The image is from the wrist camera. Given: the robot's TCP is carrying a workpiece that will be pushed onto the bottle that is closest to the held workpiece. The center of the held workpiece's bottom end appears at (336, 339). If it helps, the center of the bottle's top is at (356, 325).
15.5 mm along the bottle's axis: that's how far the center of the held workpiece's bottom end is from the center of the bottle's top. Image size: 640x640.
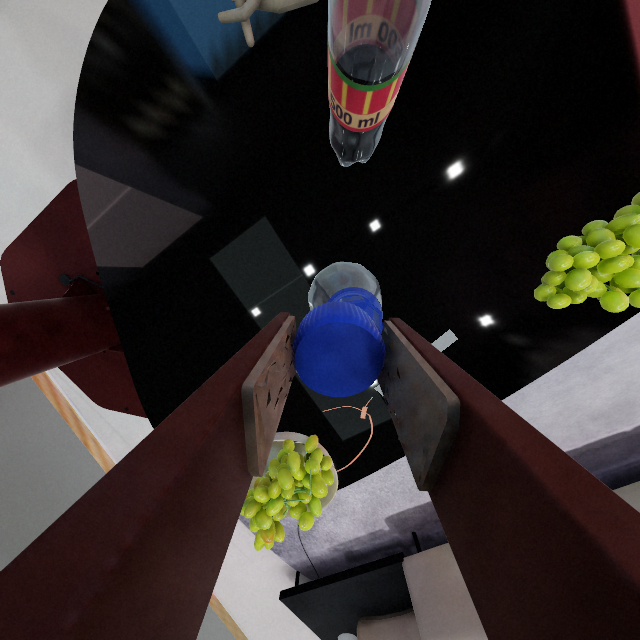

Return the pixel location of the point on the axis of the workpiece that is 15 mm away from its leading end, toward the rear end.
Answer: (338, 360)
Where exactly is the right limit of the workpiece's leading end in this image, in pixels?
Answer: (376, 329)
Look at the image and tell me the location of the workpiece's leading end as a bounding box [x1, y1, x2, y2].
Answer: [297, 301, 376, 371]
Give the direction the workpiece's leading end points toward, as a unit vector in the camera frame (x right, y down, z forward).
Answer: [0.05, -0.36, 0.93]
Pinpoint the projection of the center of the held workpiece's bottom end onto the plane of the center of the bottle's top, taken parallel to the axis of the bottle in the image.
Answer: (335, 327)
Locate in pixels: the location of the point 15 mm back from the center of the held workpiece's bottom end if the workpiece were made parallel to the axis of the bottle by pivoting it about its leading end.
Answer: (338, 355)
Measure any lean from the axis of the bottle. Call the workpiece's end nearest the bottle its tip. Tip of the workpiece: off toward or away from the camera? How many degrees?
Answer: Toward, 6°
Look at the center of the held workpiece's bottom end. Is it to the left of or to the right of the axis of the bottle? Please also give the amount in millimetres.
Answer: Left, 10 mm
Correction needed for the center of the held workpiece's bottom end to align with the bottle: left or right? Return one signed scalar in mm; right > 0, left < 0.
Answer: 10
